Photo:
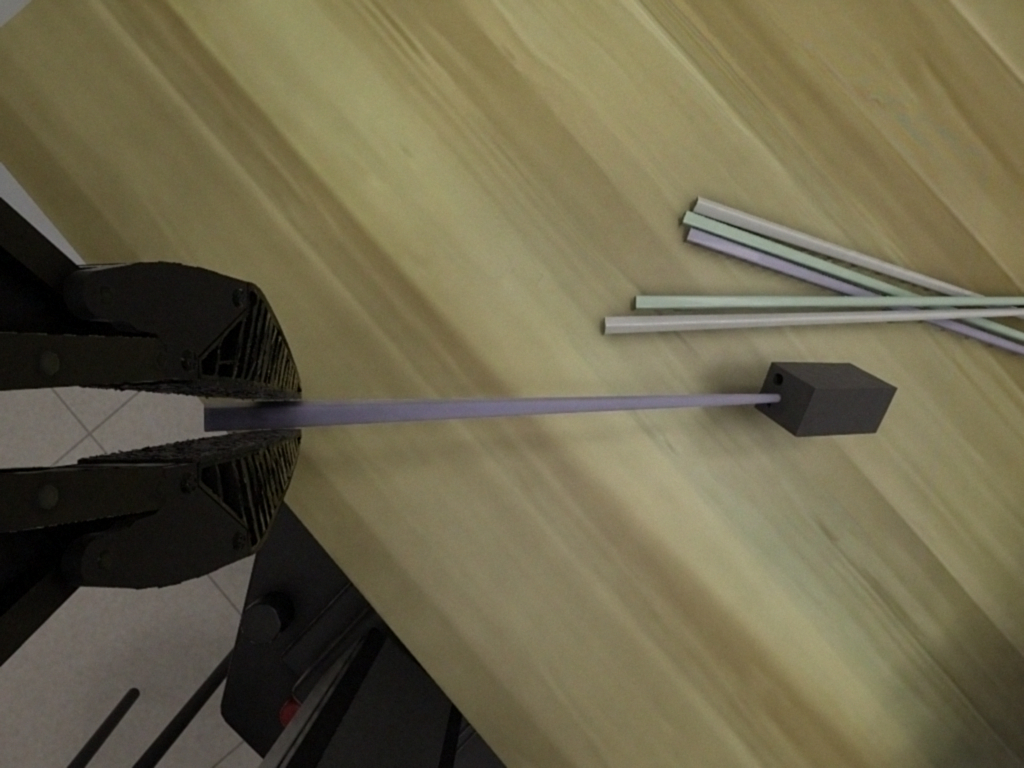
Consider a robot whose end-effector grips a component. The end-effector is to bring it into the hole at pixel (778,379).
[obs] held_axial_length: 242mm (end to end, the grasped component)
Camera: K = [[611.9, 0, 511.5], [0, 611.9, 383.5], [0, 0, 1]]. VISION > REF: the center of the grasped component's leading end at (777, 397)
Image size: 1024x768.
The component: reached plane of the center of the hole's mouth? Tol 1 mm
Yes
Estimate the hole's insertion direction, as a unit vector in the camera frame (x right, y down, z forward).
[0.92, 0.00, 0.39]
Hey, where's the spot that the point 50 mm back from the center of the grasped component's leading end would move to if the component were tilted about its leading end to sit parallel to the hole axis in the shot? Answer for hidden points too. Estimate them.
(692, 399)
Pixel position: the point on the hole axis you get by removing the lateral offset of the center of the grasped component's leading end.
(777, 379)
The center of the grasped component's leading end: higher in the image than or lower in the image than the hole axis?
Lower
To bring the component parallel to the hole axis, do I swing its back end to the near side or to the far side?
Far side
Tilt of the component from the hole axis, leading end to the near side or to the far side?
Far side
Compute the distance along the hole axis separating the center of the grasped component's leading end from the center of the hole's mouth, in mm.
0.2 mm
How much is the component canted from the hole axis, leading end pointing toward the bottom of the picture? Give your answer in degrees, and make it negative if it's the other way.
-1
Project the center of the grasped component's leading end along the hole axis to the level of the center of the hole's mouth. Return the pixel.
(778, 397)
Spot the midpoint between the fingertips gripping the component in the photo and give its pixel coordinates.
(287, 414)
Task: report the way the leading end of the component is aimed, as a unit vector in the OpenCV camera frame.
[0.90, -0.01, 0.44]
